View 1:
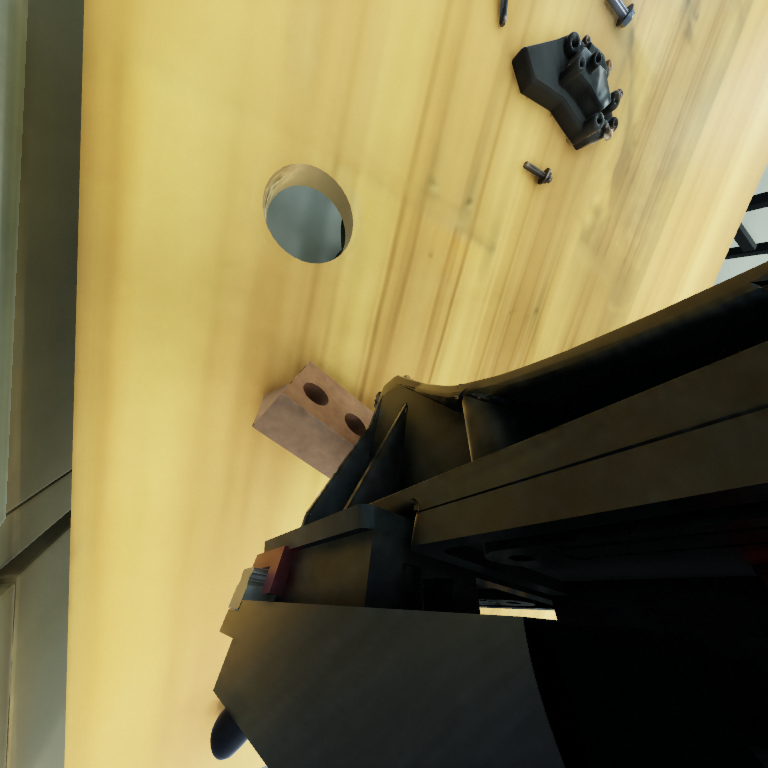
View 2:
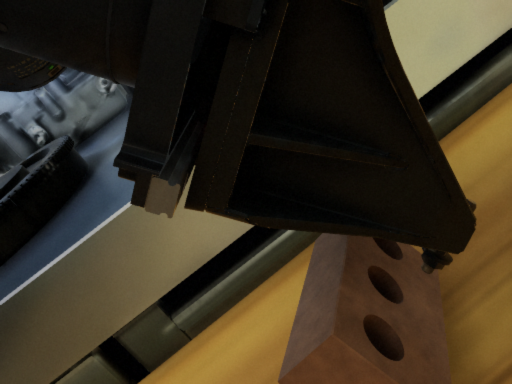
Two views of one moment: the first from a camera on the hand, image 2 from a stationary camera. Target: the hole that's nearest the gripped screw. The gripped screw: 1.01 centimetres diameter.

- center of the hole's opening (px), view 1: [355, 424]
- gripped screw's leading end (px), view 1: [376, 406]
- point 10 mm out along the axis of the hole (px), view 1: [367, 413]
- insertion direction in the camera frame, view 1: [-0.69, 0.66, 0.30]
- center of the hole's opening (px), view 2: [385, 284]
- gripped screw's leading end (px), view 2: [426, 270]
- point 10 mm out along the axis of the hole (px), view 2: [406, 266]
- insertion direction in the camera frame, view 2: [-0.57, 0.68, 0.47]
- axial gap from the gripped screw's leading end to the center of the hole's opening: 14.2 mm
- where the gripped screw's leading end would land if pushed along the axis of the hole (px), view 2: [396, 296]
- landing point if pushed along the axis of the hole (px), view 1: [359, 422]
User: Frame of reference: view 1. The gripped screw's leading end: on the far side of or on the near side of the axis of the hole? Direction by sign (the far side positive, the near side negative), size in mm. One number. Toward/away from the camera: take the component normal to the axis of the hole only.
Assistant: +5.1
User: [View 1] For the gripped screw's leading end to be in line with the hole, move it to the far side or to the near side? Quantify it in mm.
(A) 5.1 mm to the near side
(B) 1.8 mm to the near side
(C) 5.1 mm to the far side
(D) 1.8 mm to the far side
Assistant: A
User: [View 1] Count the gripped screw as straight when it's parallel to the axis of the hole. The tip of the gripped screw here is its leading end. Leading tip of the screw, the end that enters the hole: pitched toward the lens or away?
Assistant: Away
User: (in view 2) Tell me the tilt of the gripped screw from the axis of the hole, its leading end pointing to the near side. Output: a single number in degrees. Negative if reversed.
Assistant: -0.9
